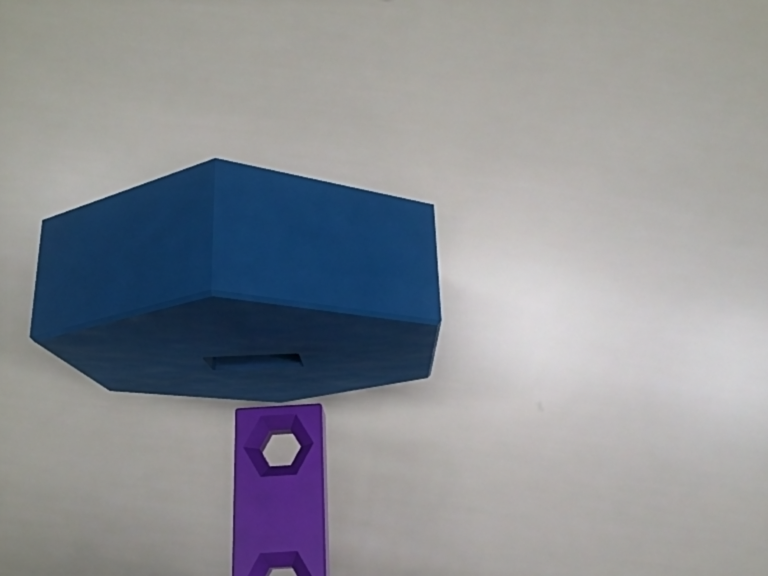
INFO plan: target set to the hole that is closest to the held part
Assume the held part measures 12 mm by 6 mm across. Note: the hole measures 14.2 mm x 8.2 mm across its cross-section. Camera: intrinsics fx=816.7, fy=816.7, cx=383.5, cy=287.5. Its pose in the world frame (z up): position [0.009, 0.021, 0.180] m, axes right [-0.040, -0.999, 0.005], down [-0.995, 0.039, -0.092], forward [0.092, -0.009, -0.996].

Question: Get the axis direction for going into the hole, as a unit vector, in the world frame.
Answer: [0.97, 0.00, -0.24]
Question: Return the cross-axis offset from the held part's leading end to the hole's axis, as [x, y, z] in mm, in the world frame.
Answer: [-1.4, 4.8, -5.7]
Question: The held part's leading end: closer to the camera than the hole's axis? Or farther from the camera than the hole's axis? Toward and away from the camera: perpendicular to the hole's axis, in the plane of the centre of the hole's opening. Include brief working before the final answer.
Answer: Leading end at (281, 410), hole at (254, 362)
Gap along the axis ≈ 8.8 mm
Pushed straight in, it lands at (281, 350)
Its miss has a component of 11.2 px closer to the camera
Scale that way ≈ 1.72 px/mm
Offset = 11.2 / 1.72 = 6.5 mm
Answer: closer
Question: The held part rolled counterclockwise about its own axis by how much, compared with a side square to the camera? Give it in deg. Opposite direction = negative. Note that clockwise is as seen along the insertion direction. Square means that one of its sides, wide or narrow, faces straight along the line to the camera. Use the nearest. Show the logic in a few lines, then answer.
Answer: Across its leading end, its midline runs from (238, 413) to (323, 408)
Square to the camera, that would run from (238, 411) to (323, 410)
So it's rolled about 8° counterclockwise
Answer: 8
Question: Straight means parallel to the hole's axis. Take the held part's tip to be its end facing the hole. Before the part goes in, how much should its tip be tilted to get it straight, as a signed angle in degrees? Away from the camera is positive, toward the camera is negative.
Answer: -4°
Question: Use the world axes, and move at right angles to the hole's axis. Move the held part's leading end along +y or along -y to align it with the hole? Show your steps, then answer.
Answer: Move right ≈ -3.9 mm, along [-0.03, -0.99, -0.14]
Move farther from the camera ≈ 6.5 mm, along [-0.24, 0.14, -0.96]
y: -3.9 × -0.99 + 6.5 × 0.14 = 4.8 mm
Answer: +y
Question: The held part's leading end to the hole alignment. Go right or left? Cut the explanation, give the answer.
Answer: left
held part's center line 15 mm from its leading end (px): (281, 520)
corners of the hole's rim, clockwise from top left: (201, 357), (298, 353), (304, 366), (213, 370)
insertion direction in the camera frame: [-0.04, -0.94, 0.33]
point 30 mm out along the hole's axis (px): (251, 571)
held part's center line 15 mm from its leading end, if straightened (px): (281, 521)
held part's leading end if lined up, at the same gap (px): (253, 419)
